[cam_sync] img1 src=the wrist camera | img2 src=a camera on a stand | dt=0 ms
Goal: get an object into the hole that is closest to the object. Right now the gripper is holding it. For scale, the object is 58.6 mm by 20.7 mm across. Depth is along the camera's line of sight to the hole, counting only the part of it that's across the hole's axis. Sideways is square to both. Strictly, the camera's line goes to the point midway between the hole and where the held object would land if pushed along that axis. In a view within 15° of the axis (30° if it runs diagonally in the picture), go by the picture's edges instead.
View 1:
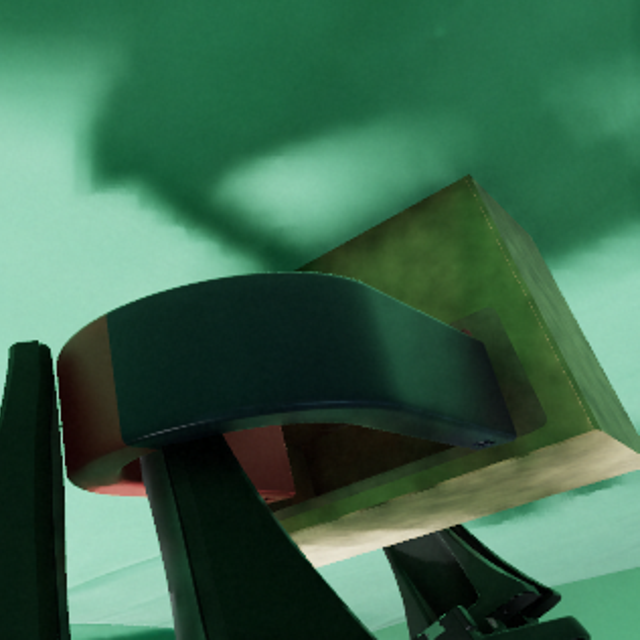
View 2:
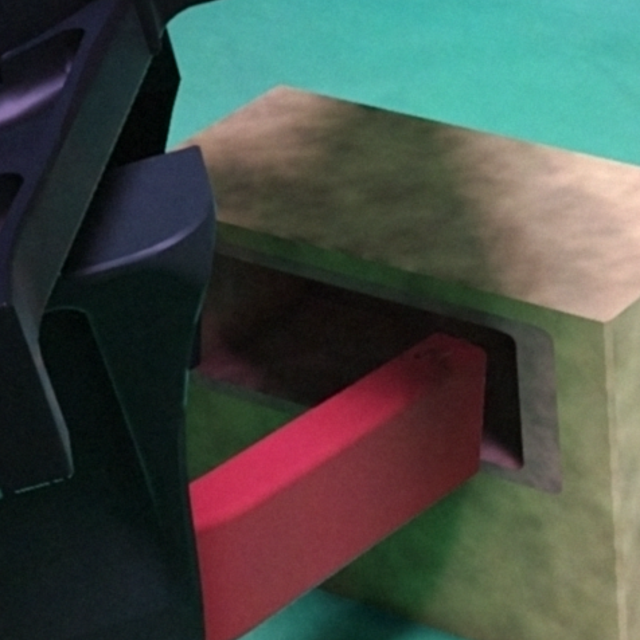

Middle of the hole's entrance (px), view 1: (360, 426)
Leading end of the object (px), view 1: (366, 428)
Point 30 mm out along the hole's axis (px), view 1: (287, 399)
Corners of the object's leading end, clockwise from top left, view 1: (246, 418), (484, 339), (521, 440), (264, 504)
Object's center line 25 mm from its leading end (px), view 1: (307, 415)
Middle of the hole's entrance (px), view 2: (347, 354)
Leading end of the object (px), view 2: (315, 348)
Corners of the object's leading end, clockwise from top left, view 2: (158, 225), (488, 348), (480, 476), (157, 348)
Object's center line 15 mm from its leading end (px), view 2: (250, 387)
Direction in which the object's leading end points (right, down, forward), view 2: [0.56, -0.34, 0.76]
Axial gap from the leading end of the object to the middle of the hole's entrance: 0.004 m
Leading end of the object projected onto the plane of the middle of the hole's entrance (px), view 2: (330, 337)
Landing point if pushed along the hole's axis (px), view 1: (374, 430)
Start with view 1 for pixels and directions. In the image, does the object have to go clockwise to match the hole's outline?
No.
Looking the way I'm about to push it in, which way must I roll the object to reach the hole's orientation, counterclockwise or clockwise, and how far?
Counterclockwise, 5.3°.
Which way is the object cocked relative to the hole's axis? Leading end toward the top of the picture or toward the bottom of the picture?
Up
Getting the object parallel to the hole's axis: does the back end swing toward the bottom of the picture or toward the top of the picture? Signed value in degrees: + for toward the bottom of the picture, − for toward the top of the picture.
-3.8
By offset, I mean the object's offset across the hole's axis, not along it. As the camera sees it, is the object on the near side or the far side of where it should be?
the near side
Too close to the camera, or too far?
Too close.
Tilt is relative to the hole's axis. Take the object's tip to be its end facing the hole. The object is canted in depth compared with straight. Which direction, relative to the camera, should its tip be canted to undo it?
Toward the camera
